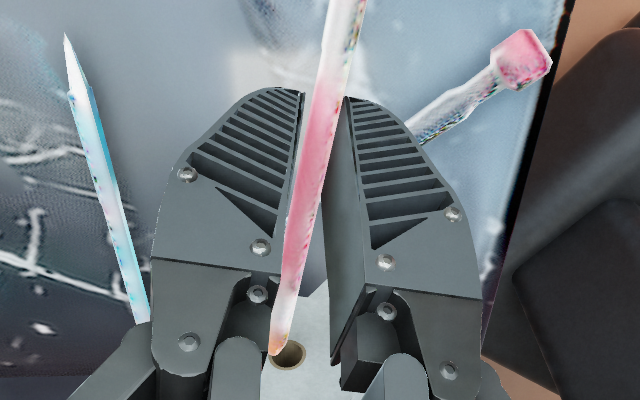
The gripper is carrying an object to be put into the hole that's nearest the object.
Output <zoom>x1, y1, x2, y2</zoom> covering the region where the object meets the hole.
<zoom>200, 260, 340, 400</zoom>
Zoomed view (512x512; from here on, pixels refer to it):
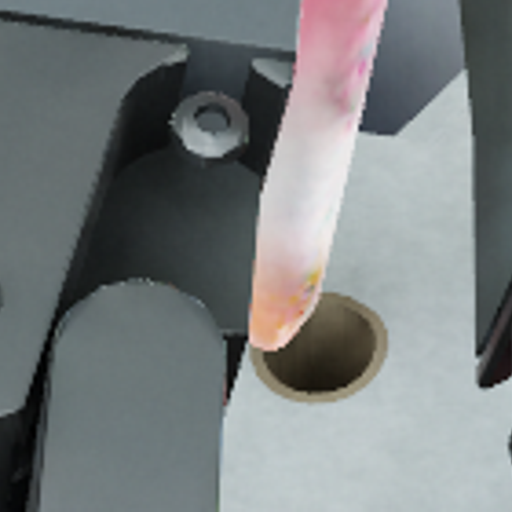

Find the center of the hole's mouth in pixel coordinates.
(319, 345)

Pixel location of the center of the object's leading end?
(266, 332)

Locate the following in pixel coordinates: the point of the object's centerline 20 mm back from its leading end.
(304, 155)

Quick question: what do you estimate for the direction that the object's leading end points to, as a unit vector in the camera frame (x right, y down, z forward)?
[-0.19, 0.85, 0.49]

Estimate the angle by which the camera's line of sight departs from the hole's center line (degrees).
37.8

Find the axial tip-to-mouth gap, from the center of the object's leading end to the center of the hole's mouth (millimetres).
4.8

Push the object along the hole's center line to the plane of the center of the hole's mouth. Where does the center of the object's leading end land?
(269, 367)

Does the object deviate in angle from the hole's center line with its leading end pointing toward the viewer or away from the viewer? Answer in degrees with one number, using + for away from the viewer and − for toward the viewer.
-5.9

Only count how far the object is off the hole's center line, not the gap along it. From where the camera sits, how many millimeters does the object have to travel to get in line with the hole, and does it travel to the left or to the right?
4.5 mm, to the right

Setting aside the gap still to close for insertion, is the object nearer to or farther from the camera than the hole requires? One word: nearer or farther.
nearer

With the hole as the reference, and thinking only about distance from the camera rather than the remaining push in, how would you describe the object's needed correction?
Further from the camera

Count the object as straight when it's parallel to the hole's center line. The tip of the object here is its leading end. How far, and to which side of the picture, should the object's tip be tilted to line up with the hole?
12.1° to the right

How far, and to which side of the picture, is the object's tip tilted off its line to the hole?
12.1° to the left
